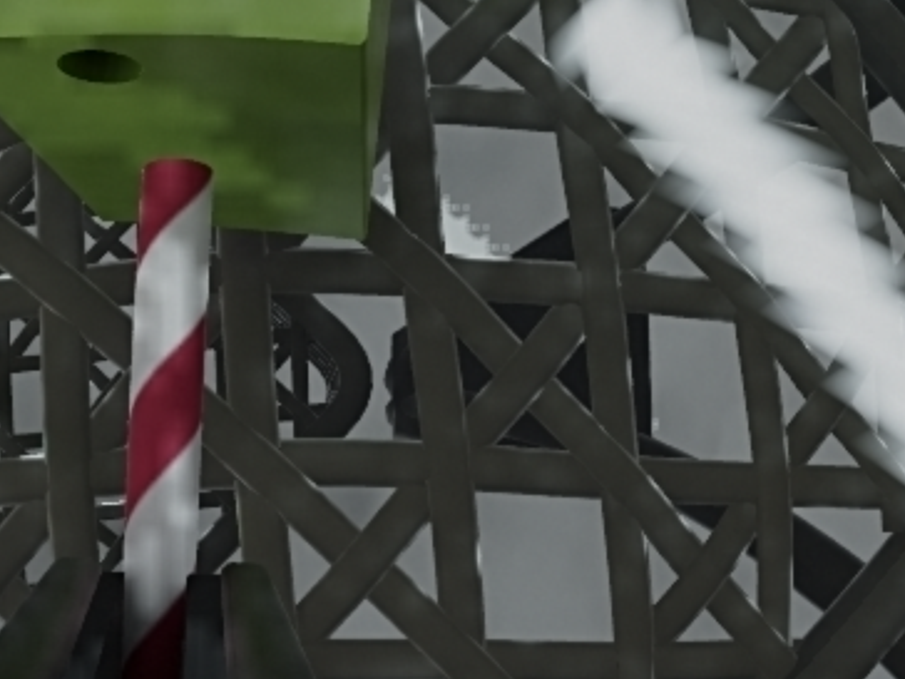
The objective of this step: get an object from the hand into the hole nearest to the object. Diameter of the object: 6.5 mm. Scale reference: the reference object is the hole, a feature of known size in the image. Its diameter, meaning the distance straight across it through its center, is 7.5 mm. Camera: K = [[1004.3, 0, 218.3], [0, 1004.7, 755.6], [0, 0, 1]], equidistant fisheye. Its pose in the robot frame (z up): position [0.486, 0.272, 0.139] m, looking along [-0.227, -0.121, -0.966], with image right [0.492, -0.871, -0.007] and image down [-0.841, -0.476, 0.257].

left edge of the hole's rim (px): [56, 63]
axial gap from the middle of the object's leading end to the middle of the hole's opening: 6.7 mm
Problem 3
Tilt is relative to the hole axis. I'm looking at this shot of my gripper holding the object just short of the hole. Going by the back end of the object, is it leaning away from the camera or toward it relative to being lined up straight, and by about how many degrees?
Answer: Toward the camera, 4°
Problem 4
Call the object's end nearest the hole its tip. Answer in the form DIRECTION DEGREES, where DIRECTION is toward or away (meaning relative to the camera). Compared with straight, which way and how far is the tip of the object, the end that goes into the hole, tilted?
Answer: away 4
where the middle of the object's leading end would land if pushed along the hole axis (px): [186, 107]
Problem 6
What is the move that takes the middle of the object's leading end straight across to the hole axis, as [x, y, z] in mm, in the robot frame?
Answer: [-2.8, 6.6, 8.7]
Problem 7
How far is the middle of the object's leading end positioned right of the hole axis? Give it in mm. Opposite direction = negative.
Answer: 8.3
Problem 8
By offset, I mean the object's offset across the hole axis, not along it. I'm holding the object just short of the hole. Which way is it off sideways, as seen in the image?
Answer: Right.
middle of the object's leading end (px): [177, 171]
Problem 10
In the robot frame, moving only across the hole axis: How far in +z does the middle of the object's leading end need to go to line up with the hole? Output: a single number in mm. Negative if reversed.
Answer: 8.7
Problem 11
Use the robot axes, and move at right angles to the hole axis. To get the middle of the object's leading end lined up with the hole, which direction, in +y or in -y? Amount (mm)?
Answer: 6.6 mm +y
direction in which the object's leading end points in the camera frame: [0.04, -0.98, -0.19]
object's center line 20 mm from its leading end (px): [167, 373]
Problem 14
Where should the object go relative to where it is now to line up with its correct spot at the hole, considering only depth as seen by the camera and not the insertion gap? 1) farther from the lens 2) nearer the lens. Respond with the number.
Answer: 2
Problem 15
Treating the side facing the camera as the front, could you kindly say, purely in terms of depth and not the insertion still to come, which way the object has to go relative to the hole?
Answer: Toward the front
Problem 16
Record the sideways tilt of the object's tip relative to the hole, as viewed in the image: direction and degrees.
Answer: Left, 4°
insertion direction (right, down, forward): [0.11, -0.96, -0.26]
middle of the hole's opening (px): [99, 67]
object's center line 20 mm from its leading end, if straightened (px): [152, 374]
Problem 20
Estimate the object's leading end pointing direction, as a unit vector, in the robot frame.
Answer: [0.89, 0.45, -0.06]
